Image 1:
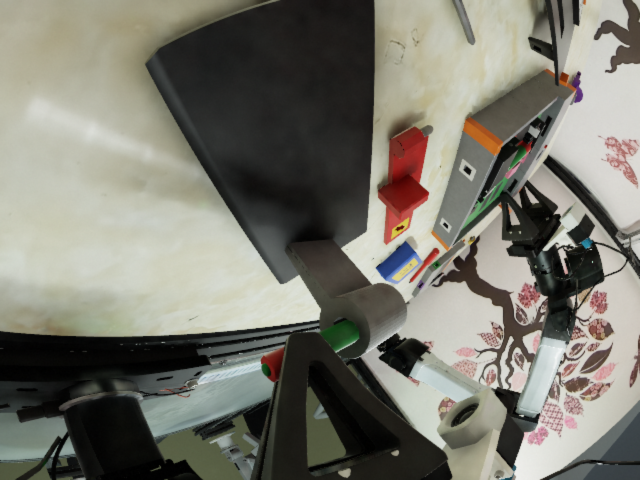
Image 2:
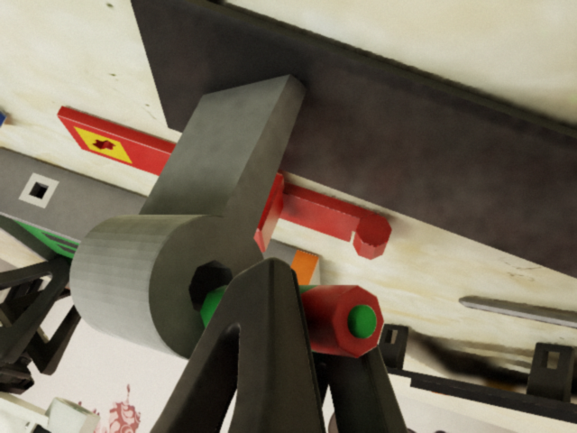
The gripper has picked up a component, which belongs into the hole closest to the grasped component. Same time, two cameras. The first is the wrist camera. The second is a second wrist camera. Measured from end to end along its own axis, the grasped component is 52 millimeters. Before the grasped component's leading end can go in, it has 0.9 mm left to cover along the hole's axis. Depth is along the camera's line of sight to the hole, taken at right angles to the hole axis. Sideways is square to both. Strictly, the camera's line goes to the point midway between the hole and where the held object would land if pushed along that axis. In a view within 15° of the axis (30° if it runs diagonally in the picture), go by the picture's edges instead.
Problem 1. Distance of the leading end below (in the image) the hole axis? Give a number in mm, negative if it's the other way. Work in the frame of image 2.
5.1
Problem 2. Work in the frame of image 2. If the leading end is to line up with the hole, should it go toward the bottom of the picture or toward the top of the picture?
up
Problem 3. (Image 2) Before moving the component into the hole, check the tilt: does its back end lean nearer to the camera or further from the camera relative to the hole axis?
nearer
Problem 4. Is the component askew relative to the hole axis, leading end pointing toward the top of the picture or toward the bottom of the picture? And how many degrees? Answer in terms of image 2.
down, 4°
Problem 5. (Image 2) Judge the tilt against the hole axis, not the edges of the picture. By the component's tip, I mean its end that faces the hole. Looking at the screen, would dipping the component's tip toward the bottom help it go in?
No
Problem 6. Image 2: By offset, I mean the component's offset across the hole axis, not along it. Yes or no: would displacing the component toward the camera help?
Yes
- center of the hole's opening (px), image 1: [342, 329]
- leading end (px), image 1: [351, 330]
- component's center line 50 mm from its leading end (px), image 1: [267, 369]
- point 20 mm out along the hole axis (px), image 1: [317, 340]
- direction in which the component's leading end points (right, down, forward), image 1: [0.76, -0.14, 0.63]
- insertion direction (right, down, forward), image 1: [0.68, -0.06, 0.73]
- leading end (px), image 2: [222, 311]
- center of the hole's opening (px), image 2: [212, 288]
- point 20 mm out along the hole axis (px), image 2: [265, 296]
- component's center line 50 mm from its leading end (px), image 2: [359, 321]
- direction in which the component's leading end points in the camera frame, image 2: [-0.57, 0.09, 0.81]
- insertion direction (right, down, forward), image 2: [-0.67, -0.01, 0.74]
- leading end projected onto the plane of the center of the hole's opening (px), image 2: [220, 311]
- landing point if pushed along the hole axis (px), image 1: [352, 330]
